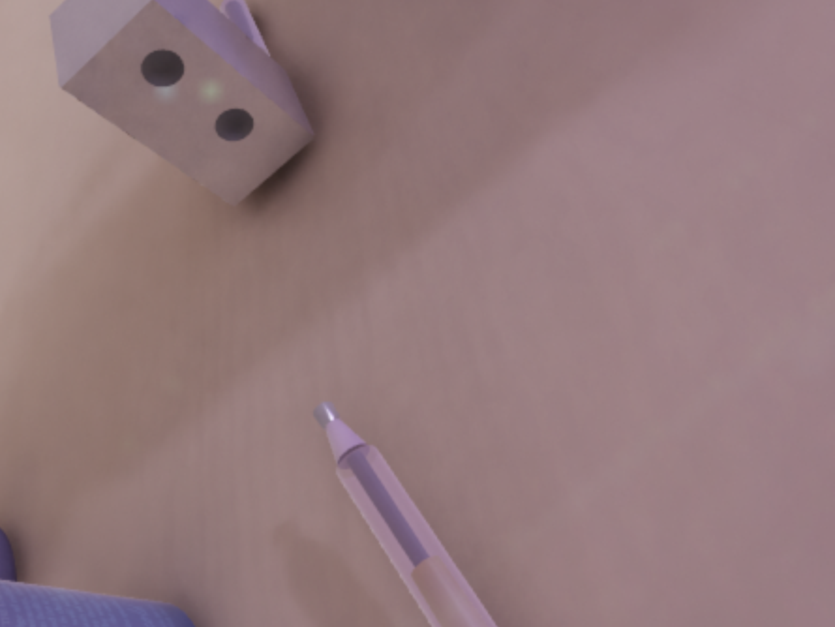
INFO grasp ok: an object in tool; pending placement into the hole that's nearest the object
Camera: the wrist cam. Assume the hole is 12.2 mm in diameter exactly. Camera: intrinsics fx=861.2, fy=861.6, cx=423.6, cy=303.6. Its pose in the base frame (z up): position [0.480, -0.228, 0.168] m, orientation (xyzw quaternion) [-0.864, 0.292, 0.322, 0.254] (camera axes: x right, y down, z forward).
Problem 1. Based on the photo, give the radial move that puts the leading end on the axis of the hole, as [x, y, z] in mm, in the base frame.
[-0.8, 0.0, -4.9]
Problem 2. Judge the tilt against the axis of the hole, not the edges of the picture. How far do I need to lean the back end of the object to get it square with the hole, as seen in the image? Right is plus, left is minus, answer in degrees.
-12°
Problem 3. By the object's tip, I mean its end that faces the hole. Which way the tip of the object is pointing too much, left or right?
It points too much to the left.
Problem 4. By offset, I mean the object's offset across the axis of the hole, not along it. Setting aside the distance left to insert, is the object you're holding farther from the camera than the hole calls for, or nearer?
Nearer
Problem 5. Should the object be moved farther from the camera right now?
Yes
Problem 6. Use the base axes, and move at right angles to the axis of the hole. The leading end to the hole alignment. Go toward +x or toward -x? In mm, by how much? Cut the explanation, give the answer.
-x, 1 mm
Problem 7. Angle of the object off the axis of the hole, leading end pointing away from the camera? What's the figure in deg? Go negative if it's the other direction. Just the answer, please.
-2
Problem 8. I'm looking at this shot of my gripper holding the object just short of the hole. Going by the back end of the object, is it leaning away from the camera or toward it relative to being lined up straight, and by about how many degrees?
Away from the camera, 2°
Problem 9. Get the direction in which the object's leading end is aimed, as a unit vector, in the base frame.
[-0.13, 0.98, 0.16]
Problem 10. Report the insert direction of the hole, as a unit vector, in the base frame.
[0.00, 1.00, 0.00]
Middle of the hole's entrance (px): [234, 125]
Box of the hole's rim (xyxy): [214, 108, 253, 141]
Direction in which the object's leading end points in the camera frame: [-0.53, -0.64, 0.56]
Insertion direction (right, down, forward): [-0.34, -0.70, 0.63]
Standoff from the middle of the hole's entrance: 118 mm
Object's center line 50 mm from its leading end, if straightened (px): [393, 613]
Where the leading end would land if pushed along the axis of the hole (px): [222, 117]
